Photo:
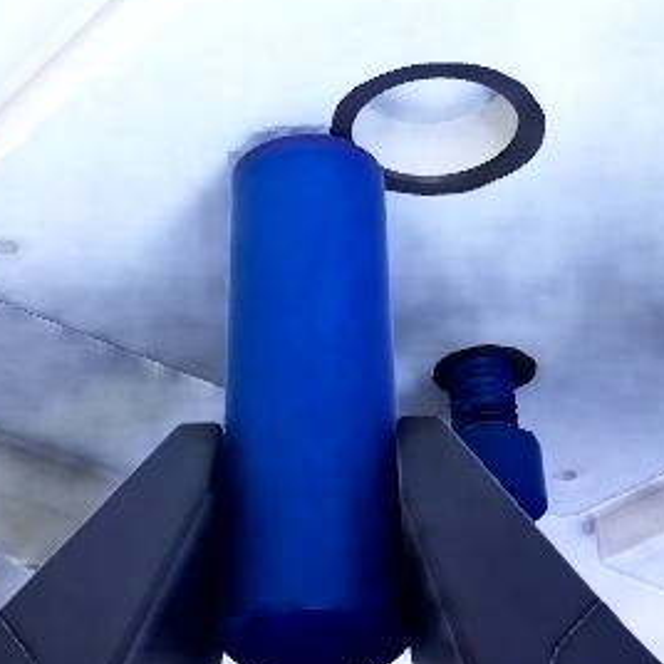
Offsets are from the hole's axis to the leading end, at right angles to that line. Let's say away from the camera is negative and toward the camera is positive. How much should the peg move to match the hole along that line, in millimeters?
+4 mm
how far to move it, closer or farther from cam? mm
closer, 4 mm
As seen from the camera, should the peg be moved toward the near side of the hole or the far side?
near
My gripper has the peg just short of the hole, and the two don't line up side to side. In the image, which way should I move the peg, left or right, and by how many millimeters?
Right, 13 mm
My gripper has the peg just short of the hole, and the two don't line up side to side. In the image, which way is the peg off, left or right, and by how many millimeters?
Left, 13 mm
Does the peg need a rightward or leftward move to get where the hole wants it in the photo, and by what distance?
Rightward, 13 mm
